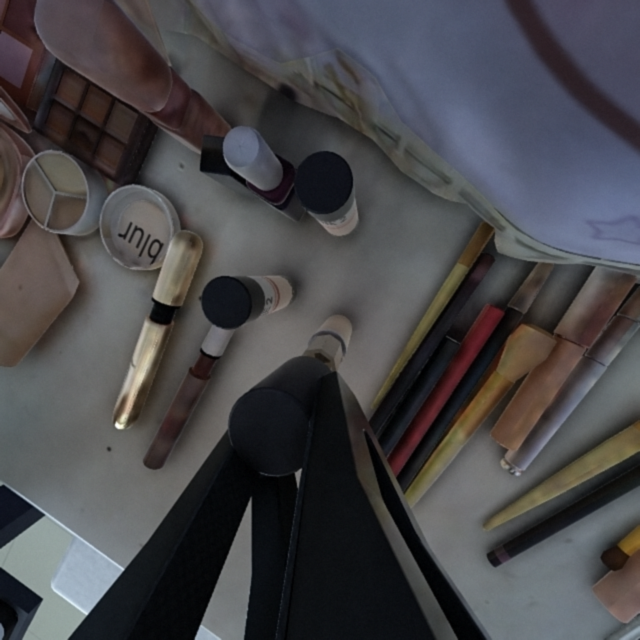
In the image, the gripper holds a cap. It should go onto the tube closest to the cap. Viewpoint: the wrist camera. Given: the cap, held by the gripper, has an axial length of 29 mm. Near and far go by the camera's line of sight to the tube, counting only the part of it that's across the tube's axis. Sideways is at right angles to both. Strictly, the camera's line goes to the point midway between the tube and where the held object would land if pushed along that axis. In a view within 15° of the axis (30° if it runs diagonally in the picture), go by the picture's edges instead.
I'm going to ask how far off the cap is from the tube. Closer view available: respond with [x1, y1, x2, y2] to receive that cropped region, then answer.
[230, 330, 380, 480]
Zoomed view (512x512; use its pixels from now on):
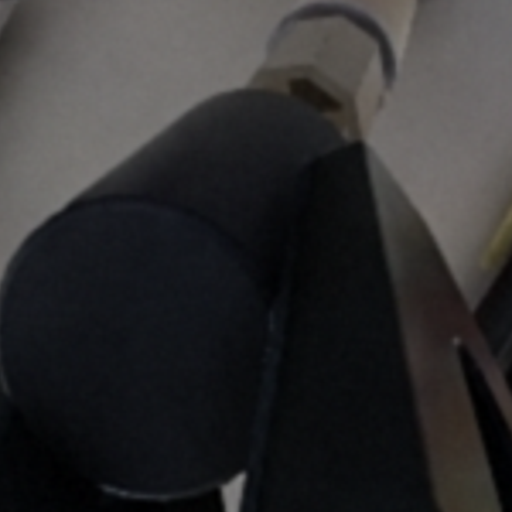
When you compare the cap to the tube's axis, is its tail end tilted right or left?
Left
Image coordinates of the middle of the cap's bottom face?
[259, 193]
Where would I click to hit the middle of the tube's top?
[293, 131]
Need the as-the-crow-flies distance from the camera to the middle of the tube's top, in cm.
10.6 cm
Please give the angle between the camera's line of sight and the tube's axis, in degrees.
20°
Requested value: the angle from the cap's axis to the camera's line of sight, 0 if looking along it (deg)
23°
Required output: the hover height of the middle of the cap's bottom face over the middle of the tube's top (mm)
17.1 mm
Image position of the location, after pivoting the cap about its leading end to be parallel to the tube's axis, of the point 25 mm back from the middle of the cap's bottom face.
[178, 341]
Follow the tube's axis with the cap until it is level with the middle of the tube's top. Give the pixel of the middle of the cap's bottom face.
[293, 132]
